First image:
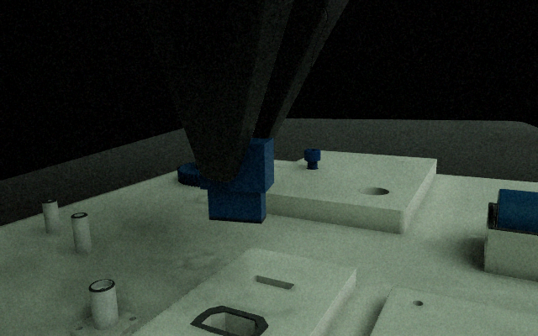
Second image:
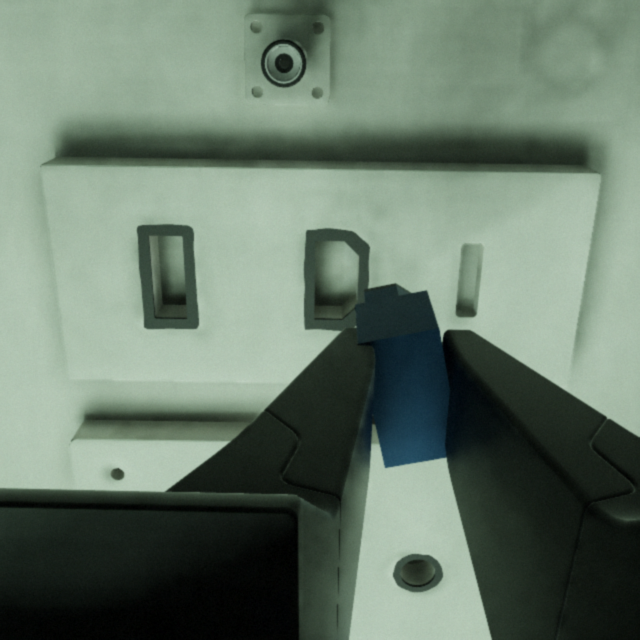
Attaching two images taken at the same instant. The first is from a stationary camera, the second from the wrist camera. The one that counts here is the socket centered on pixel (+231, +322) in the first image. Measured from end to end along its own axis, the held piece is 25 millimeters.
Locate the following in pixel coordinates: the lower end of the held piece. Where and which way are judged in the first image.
(239, 216)
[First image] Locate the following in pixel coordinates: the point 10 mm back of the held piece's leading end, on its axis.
(238, 187)
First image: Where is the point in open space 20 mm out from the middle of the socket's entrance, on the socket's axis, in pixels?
(228, 264)
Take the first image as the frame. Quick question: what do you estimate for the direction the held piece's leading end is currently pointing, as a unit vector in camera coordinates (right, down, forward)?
[0.02, 0.97, 0.24]
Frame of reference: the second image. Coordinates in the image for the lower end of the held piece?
(397, 330)
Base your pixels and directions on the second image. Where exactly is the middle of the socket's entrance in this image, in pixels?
(336, 281)
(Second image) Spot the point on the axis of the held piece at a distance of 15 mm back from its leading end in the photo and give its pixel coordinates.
(404, 368)
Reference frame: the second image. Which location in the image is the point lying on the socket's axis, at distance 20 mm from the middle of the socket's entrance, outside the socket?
(338, 315)
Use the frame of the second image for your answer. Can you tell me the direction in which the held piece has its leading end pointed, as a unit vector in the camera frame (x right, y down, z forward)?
[0.03, -0.39, 0.92]
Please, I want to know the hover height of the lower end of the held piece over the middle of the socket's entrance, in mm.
32
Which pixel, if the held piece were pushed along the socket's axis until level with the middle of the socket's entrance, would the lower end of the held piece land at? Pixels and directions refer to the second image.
(384, 272)
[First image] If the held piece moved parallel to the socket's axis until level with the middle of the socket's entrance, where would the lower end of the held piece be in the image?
(242, 304)
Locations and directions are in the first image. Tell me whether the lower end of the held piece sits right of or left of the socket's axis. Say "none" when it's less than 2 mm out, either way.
Right
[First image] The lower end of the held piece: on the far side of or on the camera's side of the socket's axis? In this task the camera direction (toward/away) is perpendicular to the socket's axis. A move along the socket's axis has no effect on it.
Far side
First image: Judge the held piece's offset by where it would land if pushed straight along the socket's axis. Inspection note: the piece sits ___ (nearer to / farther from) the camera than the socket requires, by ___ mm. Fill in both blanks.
Farther from, 10 mm
